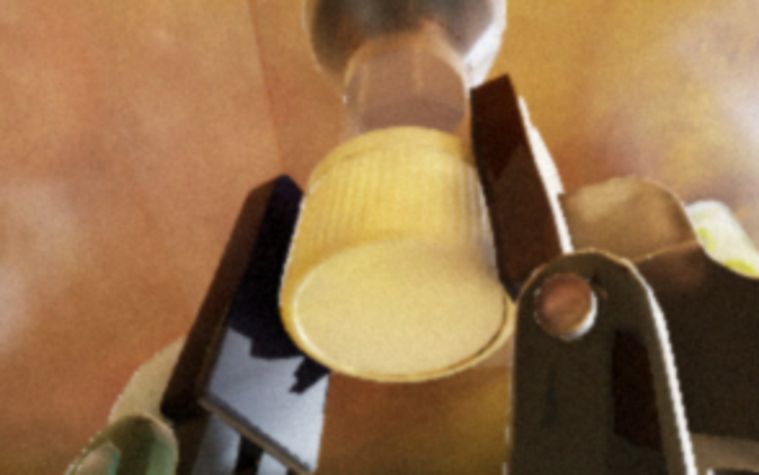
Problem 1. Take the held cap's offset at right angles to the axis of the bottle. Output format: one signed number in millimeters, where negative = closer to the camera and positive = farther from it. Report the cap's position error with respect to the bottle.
1.9
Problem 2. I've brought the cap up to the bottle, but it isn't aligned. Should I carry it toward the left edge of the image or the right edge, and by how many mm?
The right edge, 1.7 mm
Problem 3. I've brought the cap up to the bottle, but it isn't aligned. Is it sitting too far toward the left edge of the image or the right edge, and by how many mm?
The left edge, 1.7 mm
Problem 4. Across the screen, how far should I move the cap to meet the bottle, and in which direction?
1.7 mm to the right
